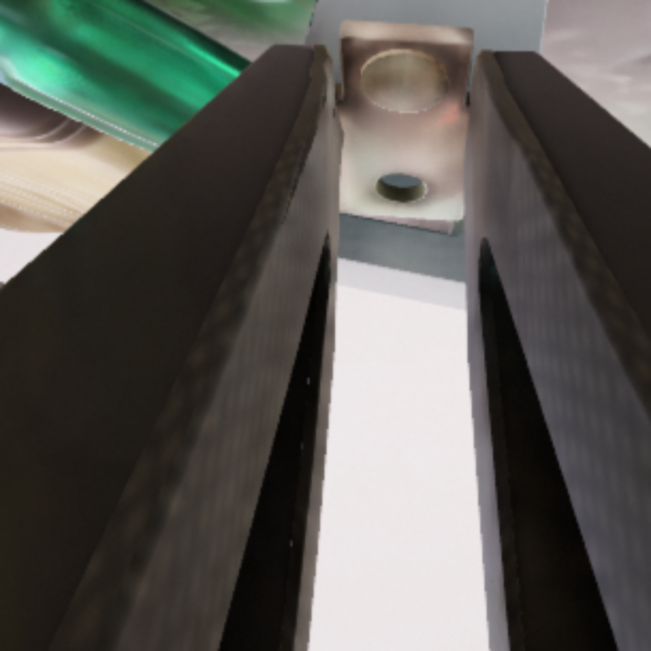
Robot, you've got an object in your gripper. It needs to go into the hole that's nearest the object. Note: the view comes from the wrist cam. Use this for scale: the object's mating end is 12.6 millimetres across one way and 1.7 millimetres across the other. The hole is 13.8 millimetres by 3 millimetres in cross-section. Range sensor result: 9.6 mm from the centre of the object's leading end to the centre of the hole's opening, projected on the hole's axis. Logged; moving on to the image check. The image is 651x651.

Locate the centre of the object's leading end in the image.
(399, 210)
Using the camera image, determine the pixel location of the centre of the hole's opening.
(395, 210)
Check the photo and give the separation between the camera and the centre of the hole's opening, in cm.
8.5 cm
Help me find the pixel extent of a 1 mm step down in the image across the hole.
8.7
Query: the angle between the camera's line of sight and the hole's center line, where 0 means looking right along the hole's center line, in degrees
12 degrees
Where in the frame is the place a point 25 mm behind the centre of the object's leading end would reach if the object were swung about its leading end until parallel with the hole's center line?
(401, 136)
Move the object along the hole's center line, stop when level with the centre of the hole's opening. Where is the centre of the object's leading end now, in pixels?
(399, 227)
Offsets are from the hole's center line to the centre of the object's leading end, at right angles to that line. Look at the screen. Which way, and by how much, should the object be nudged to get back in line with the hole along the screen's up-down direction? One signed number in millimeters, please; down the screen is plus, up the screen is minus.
-2 mm
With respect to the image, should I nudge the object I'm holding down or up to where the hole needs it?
up
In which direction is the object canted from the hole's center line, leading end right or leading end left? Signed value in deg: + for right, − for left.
-1
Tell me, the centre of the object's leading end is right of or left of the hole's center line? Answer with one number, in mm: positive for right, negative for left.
0
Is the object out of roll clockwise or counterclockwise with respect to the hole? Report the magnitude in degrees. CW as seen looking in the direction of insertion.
Counterclockwise, 7 degrees
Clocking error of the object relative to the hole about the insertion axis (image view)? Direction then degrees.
CCW 7 deg
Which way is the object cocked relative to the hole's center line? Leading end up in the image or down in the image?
Down
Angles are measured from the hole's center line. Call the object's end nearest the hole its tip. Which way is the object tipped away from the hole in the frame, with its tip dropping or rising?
dropping
